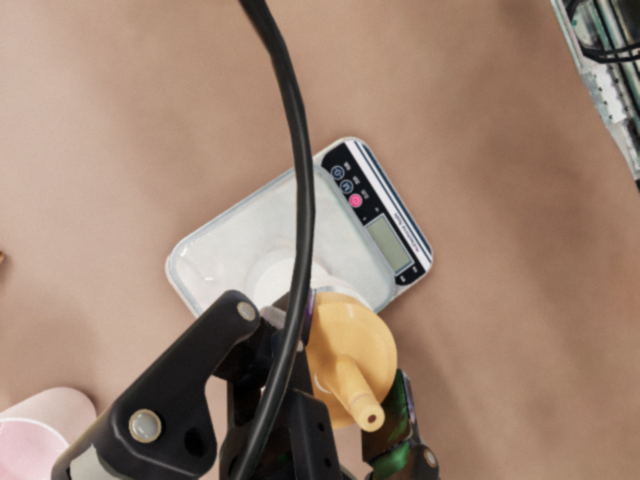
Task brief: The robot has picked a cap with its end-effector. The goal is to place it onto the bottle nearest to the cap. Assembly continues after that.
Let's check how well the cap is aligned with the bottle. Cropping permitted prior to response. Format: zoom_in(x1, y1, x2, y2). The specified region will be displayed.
zoom_in(200, 210, 470, 480)
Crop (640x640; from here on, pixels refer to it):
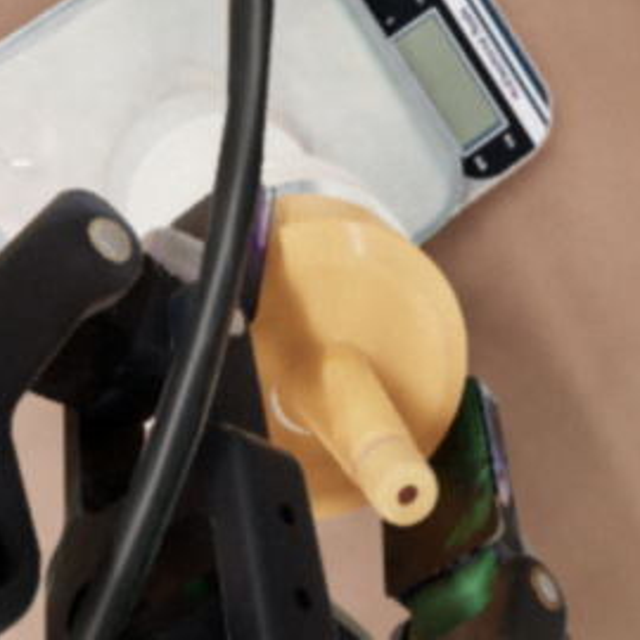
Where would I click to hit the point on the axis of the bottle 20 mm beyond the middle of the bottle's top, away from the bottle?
(317, 309)
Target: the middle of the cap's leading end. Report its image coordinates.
(296, 334)
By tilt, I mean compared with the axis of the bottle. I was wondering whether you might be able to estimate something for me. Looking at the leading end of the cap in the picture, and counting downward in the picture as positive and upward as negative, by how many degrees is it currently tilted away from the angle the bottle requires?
-4°
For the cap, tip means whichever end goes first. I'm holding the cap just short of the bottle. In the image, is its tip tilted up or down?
Up
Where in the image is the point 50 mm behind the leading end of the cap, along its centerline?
(385, 462)
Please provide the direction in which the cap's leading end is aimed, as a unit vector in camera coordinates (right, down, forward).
[-0.23, -0.11, 0.97]
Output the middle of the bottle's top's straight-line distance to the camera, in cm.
21.7 cm
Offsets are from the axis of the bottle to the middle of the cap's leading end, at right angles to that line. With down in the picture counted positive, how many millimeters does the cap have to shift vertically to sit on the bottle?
-4 mm
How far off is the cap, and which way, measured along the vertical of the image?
4 mm toward the bottom
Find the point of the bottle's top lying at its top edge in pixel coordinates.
(294, 164)
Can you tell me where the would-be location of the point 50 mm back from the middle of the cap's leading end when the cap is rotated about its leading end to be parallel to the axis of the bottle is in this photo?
(377, 436)
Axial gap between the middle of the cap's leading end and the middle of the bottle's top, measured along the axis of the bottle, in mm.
22 mm
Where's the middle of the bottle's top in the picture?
(294, 285)
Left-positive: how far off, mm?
5 mm
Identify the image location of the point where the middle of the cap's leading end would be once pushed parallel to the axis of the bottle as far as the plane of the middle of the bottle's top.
(272, 304)
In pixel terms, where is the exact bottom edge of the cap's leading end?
(294, 471)
